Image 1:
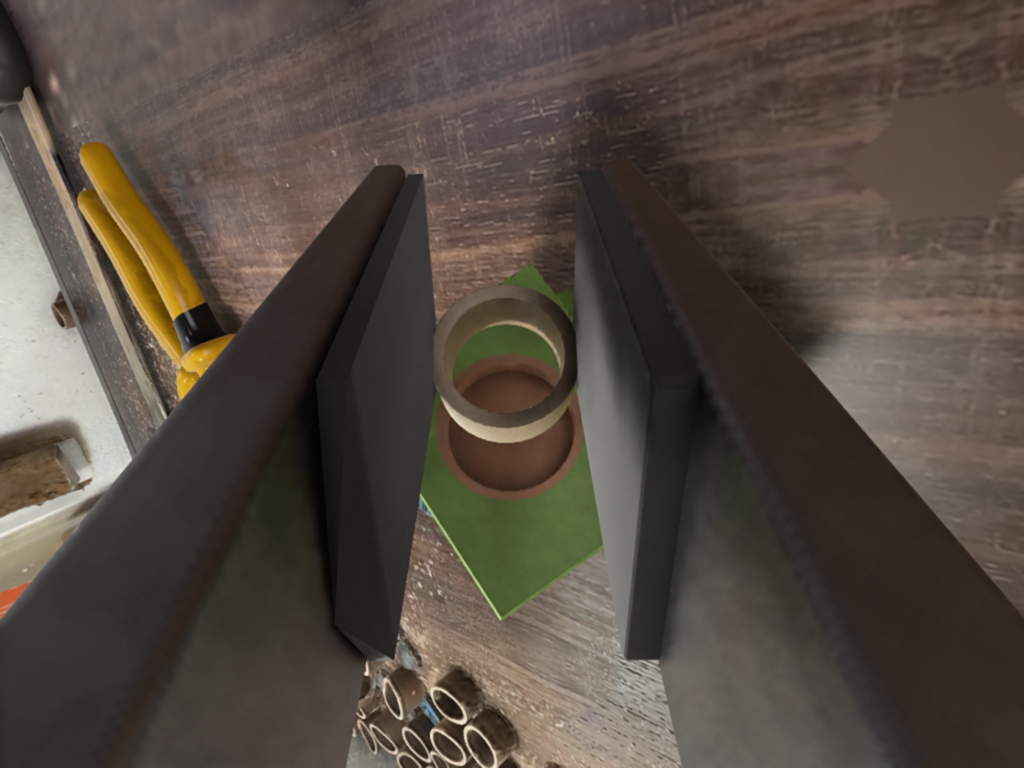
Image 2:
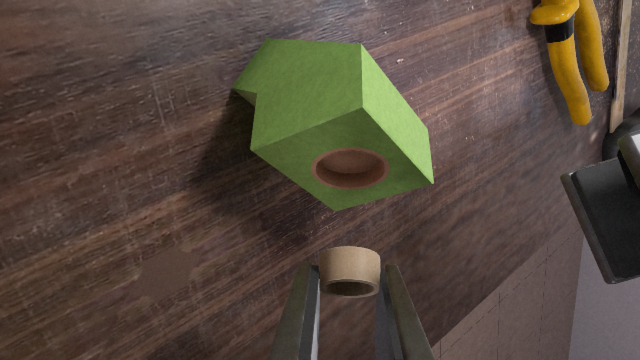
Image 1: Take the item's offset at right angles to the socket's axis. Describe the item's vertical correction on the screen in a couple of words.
Move it down
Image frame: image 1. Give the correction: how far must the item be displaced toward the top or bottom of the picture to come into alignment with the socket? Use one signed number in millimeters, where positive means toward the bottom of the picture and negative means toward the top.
+1.6 mm
